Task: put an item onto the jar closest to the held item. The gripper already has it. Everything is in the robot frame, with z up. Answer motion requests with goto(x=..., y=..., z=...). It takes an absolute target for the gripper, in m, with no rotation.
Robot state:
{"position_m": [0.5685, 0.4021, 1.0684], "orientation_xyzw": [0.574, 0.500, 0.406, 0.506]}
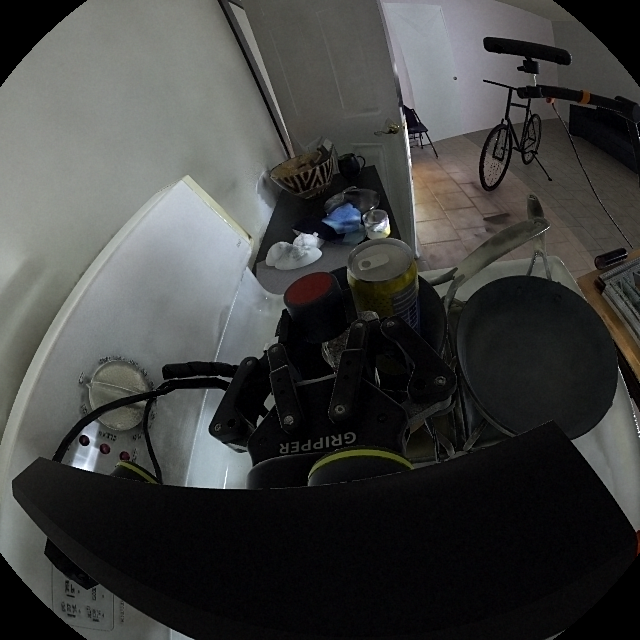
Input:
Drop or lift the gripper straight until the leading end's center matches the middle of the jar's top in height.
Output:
goto(x=0.5685, y=0.4021, z=1.0443)
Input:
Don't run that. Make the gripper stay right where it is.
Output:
goto(x=0.5685, y=0.4021, z=1.0684)
